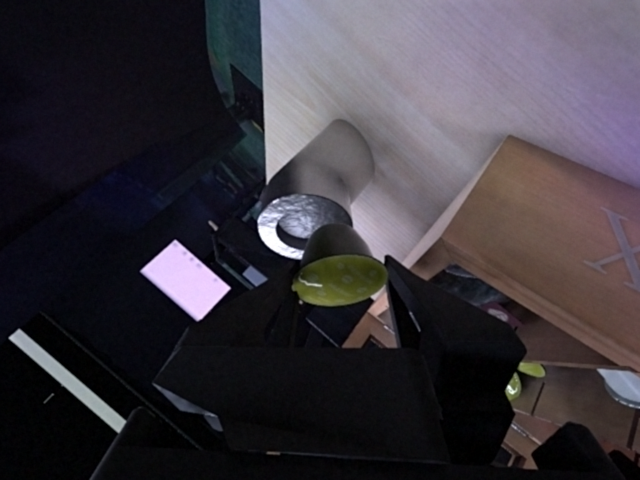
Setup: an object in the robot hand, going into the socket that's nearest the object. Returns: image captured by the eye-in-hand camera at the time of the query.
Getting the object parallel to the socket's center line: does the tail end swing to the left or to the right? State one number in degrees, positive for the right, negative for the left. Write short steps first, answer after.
Leading end at (333, 237)
30 mm back along its center line: (338, 276)
If it were straight, that would be at (335, 276)
The difference has a component of 3.5 px to the right
At about 1.75 px/mm, that's 3.5 / 1.75 = 2.0 mm
Its tail end leans asin(2.0 / 30) = 4° that way, so its leading end points to the left
=> -4
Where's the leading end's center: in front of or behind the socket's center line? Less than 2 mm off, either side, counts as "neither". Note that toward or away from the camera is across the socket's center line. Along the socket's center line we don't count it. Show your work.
Leading end at (333, 237), socket at (305, 232)
Gap along the axis ≈ 17.8 mm
Pushed straight in, it lands at (331, 218)
Its miss has a component of 13.8 px toward the viewer
Scale that way ≈ 0.96 px/mm
Offset = 13.8 / 0.96 = 14.4 mm
=> in front
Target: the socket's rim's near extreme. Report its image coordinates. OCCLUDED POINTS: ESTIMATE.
(304, 209)
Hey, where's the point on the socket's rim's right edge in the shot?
(336, 231)
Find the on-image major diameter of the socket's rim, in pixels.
61
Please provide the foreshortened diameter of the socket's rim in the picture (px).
41
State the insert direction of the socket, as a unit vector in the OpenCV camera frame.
[-0.01, -0.76, 0.65]
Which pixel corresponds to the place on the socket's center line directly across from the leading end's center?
(305, 250)
